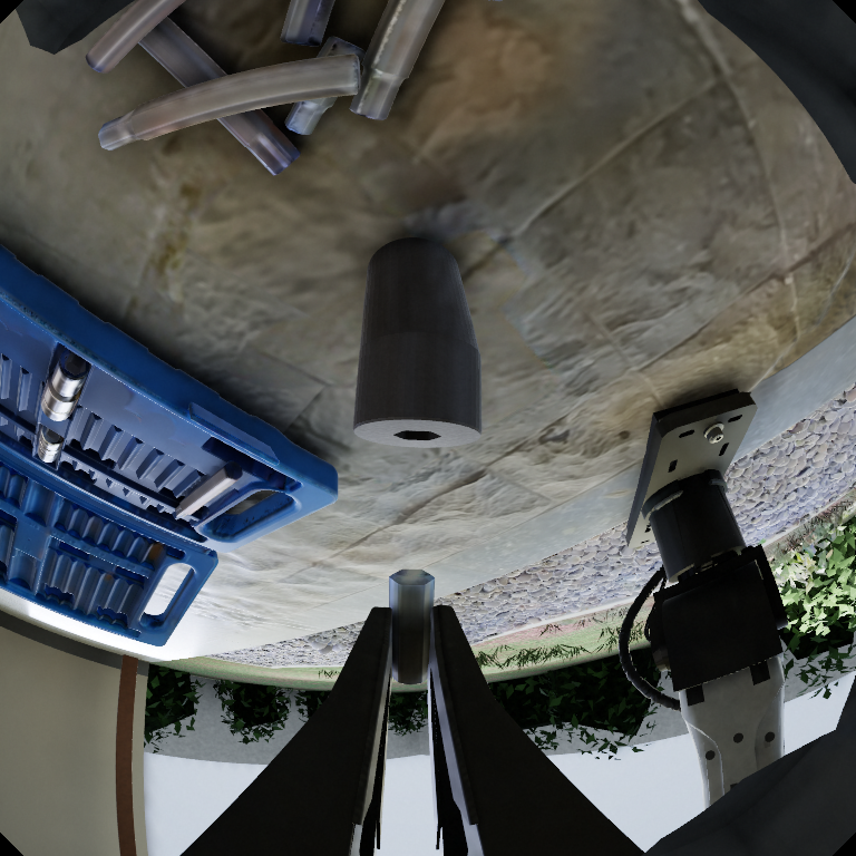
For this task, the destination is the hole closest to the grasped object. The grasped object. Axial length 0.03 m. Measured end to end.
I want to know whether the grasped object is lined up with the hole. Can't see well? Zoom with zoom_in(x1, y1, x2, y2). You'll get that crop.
zoom_in(200, 420, 570, 790)
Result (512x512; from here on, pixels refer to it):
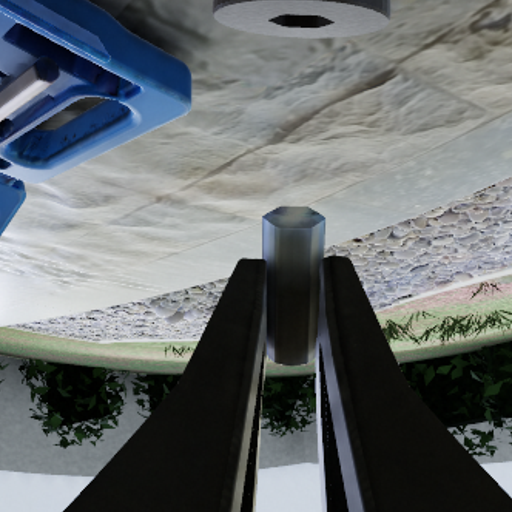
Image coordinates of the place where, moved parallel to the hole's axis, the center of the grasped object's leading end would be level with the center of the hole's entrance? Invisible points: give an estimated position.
(300, 19)
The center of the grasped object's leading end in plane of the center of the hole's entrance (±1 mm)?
No
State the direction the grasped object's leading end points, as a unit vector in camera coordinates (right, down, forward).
[0.03, -1.00, 0.00]
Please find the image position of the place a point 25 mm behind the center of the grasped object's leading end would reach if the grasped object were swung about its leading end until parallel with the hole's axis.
(290, 347)
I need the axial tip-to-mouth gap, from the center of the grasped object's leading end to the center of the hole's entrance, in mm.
34.8 mm
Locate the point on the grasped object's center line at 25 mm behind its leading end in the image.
(291, 332)
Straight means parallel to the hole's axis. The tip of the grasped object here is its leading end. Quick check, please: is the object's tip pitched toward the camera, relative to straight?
Yes
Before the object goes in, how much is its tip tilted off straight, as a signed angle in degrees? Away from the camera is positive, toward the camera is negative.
-13.8°
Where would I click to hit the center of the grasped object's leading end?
(294, 214)
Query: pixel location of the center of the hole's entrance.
(301, 21)
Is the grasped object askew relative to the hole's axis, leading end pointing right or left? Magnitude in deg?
Left, 0.4 deg
